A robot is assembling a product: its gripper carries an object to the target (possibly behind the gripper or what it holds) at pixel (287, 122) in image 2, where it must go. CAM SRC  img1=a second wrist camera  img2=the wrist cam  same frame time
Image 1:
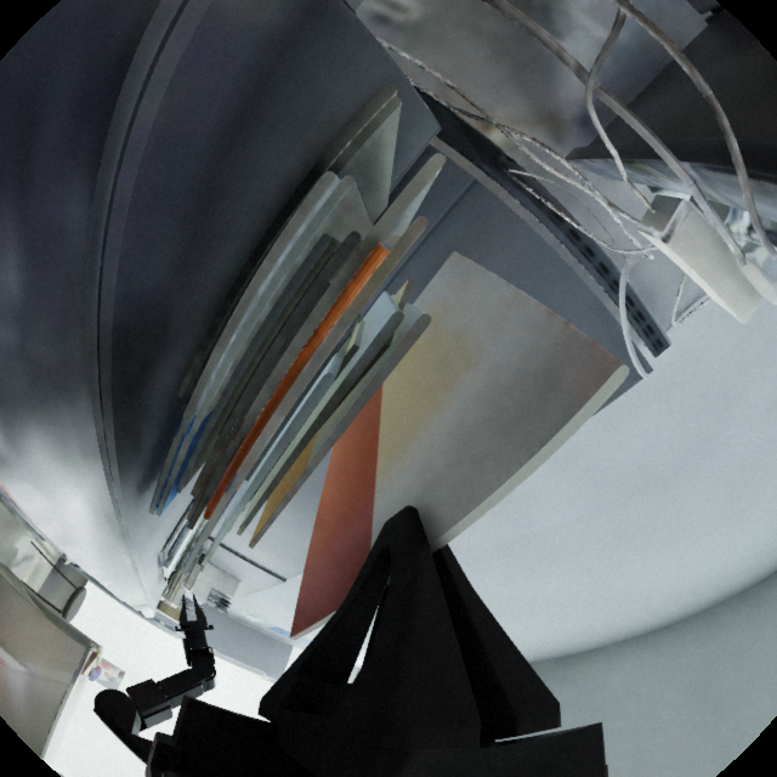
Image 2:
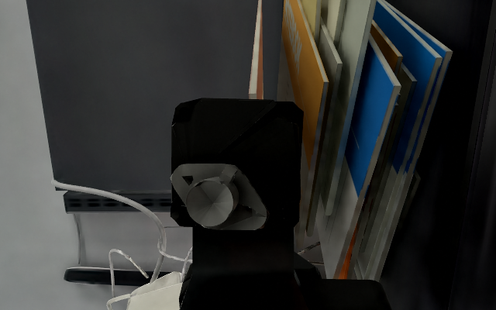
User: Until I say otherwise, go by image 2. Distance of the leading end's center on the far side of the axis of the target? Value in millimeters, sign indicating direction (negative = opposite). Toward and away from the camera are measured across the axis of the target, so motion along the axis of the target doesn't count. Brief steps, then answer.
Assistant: Image 2: leading end at (262, 138), target at (287, 122)
Image 1: leading end at (396, 387), target at (369, 353)
Let g be the gap along the axis, d the offset away from image 2's camera, and s the offset downward in image 2
s ≈ 12.9 mm
In image 2 it looks 20.1 mm out along the axis: 0.99 g + 0.12 d = 20.1
In image 1 it looks 7.3 mm across the axis (down is positive): -0.73 d - 0.68 s = 7.3
Solving: g = 23.0 mm, d = -22.0 mm
Answer: -22.0
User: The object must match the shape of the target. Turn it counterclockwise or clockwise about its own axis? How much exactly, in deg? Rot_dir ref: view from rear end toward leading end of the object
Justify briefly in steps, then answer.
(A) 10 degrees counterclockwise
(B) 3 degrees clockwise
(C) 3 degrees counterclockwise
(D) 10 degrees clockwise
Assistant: Across its leading end, its midline runs from (260, 26) to (263, 221)
Matched to the target, that would run from (260, 34) to (263, 210)
So it's rolled about 10° counterclockwise
Answer: D
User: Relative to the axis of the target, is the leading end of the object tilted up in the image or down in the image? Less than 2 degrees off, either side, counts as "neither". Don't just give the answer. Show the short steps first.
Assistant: Leading end at (262, 138)
10 mm back along its center line: (249, 138)
If it were straight, that would be at (249, 138)
The difference has a component of 0.0 px down in the image
At about 1.25 px/mm, that's 0.0 / 1.25 = 0.0 mm
Its rear end leans asin(0.0 / 10) = 0° that way
Answer: neither
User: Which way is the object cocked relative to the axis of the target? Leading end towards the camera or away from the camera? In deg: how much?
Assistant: towards, 4 degrees
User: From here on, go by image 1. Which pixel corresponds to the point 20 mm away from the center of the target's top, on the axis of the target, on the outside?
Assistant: (393, 370)
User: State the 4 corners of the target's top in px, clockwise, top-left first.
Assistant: (396, 296), (433, 319), (310, 478), (344, 366)
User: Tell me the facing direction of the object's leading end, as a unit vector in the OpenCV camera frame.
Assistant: [-0.82, -0.52, -0.25]
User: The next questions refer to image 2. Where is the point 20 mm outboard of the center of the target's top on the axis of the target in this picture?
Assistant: (264, 123)
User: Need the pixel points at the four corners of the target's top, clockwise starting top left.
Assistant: (280, 30), (308, 166), (296, 248), (276, 100)
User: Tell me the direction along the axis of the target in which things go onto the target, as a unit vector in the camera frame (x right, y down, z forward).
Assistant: [1.00, -0.01, 0.01]
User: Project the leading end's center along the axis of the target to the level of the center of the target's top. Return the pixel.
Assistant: (290, 138)
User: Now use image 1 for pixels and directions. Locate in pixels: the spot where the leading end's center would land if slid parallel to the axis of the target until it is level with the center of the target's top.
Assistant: (365, 365)
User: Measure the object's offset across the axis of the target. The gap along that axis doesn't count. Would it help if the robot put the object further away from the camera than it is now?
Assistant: Yes
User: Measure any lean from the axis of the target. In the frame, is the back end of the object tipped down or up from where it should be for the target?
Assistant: up
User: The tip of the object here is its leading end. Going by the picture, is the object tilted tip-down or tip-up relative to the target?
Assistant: tip-down
